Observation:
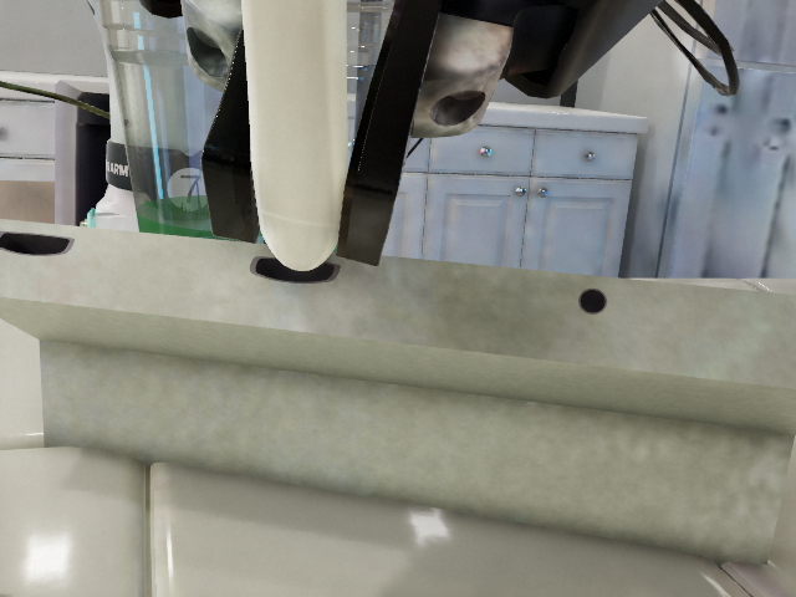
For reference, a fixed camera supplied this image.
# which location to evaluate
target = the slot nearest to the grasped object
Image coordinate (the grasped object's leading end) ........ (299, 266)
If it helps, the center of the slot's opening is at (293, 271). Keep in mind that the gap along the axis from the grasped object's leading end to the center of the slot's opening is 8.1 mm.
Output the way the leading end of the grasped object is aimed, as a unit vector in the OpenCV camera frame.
[-0.11, 0.34, 0.94]

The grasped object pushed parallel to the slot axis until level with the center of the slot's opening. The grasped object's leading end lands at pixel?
(311, 283)

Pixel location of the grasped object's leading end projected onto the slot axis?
(281, 253)

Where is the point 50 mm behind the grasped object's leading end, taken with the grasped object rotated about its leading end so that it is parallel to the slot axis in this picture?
(191, 103)

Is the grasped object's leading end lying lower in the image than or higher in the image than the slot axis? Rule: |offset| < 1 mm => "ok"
lower

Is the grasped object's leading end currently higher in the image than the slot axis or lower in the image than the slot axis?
lower

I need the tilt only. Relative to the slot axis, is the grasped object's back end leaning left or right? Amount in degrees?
right, 14°

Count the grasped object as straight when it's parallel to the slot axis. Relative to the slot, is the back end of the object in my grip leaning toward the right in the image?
Yes

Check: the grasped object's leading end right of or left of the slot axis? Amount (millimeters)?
right, 3.3 mm
